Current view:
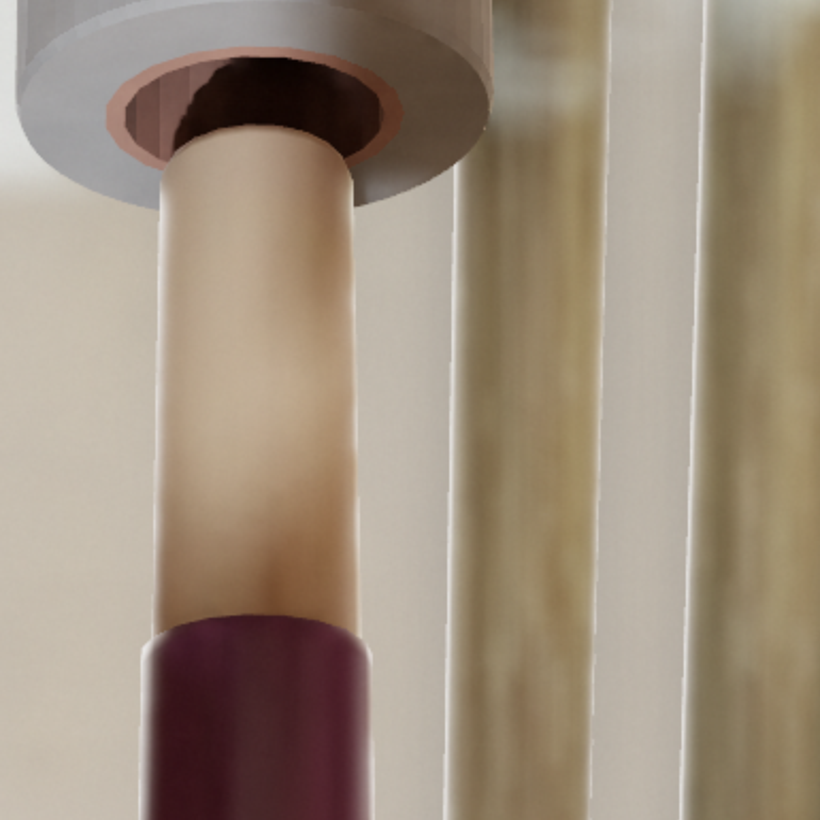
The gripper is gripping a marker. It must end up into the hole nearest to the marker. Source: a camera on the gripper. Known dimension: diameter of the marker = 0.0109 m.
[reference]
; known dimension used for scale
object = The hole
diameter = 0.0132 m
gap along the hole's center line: 3.1 mm
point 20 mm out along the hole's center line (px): (254, 493)
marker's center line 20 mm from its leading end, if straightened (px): (257, 549)
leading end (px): (256, 170)
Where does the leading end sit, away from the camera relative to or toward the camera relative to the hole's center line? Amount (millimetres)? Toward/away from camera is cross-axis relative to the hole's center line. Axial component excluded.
0.7 mm toward
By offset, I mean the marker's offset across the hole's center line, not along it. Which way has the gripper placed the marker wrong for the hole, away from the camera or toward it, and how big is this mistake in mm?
Toward the camera, 0.7 mm.
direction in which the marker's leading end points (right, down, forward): [0.01, -0.95, 0.30]
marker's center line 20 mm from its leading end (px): (256, 533)
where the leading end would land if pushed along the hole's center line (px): (256, 113)
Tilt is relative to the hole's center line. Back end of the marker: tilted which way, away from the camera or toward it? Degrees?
Toward the camera, 6.3°
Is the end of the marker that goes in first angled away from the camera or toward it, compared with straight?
away
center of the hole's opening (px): (253, 119)
